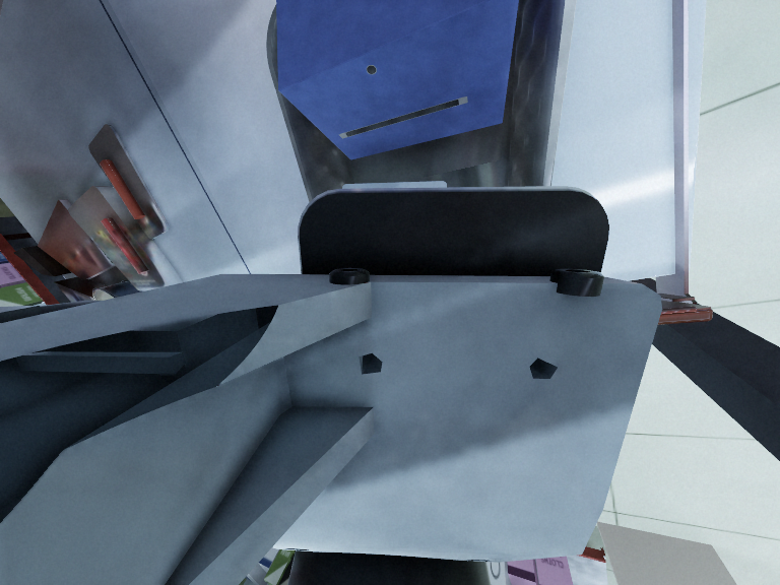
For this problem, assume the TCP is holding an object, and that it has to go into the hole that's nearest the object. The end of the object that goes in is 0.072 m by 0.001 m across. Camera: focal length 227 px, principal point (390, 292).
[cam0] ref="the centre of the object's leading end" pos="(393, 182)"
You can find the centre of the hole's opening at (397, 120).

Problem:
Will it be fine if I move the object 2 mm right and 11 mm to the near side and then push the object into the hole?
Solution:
Not yet. Turn the object 19° counterclockwise, as seen from its rear end. Then make that move, and guide it straight in.
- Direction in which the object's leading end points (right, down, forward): [-0.01, -1.00, -0.04]
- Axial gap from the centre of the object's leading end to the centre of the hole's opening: 34 mm
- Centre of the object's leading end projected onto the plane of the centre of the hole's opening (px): (393, 131)
